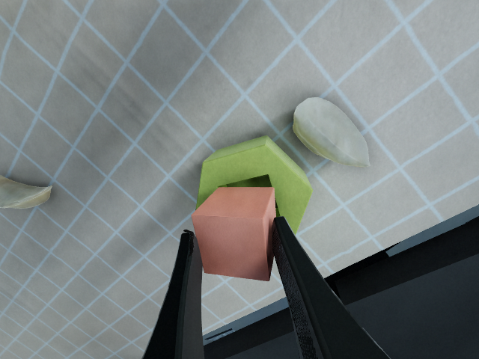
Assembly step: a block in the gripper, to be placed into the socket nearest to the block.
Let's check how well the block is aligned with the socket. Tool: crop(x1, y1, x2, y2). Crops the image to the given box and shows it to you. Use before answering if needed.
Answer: crop(180, 150, 300, 270)
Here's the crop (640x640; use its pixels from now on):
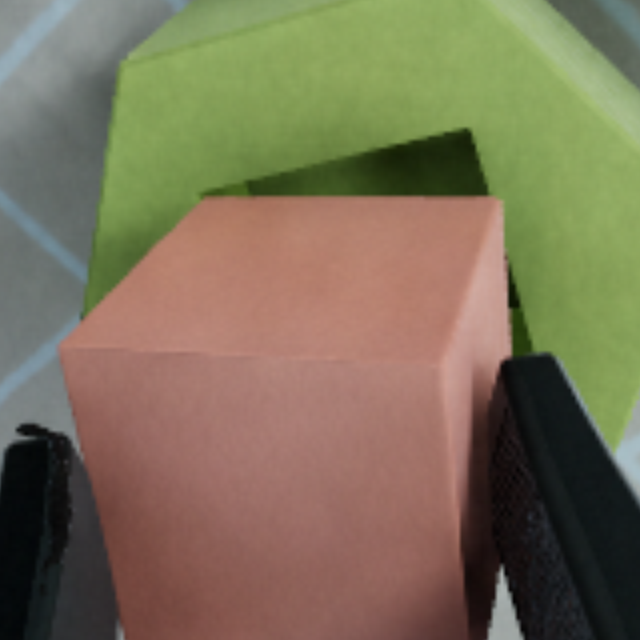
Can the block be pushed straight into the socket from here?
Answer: No. Swing the block's tail end 8 degrees right, pivoting on its leading end. Roll it 11 degrees counterclockwise, as seen from its tail end. Then guide it straight in.
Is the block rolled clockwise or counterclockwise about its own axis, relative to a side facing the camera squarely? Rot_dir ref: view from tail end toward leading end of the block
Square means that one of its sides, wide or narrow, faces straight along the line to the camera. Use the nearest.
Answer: Counterclockwise
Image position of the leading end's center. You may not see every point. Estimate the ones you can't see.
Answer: (362, 332)
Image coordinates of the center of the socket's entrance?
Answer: (369, 289)
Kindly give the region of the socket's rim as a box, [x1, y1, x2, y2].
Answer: [192, 124, 543, 432]
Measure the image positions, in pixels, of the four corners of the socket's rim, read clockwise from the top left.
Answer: (192, 194), (469, 124), (543, 383), (281, 432)
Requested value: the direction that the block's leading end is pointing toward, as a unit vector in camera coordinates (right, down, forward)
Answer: [0.28, -0.35, 0.89]
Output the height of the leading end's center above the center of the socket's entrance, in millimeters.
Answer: 10.5 mm
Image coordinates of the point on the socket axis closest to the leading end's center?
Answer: (360, 331)
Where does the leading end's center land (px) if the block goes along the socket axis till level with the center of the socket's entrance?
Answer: (371, 291)
